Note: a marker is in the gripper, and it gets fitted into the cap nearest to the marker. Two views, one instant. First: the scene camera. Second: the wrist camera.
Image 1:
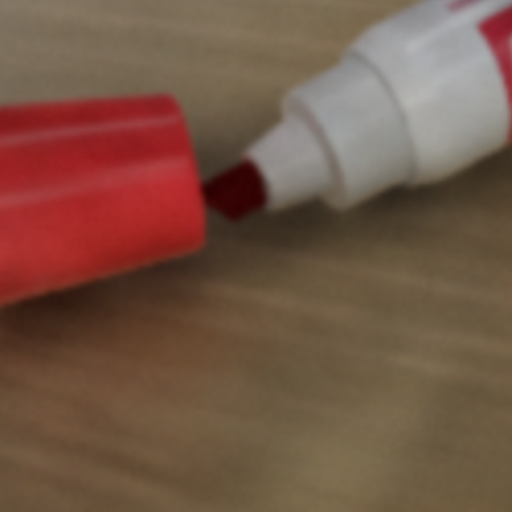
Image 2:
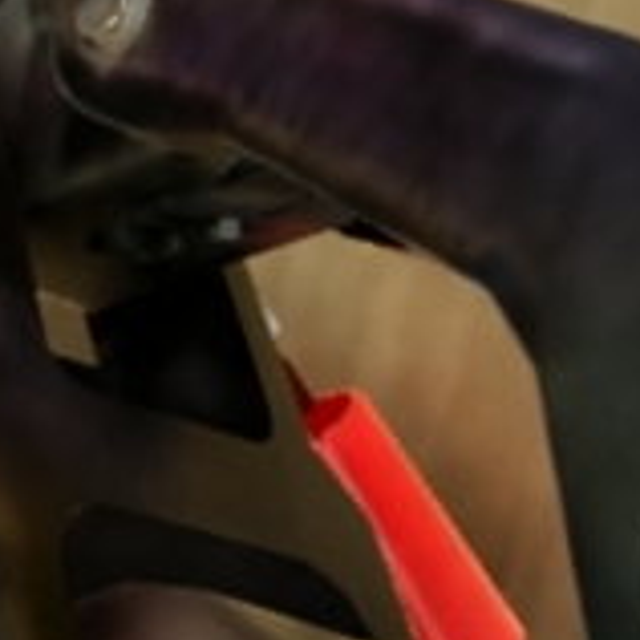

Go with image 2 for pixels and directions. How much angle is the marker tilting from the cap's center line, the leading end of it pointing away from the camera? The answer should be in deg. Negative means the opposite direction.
+8
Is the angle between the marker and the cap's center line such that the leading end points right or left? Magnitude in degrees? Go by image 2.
14° right
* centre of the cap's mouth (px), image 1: (184, 172)
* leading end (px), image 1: (200, 205)
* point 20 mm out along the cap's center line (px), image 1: (376, 136)
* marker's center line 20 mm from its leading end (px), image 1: (371, 115)
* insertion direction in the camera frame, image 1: [-0.95, 0.23, -0.19]
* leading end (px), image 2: (305, 410)
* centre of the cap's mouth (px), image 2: (282, 441)
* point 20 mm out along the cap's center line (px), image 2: (158, 228)
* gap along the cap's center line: 0.8 mm
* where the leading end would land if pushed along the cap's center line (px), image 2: (310, 418)
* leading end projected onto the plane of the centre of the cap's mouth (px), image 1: (192, 206)
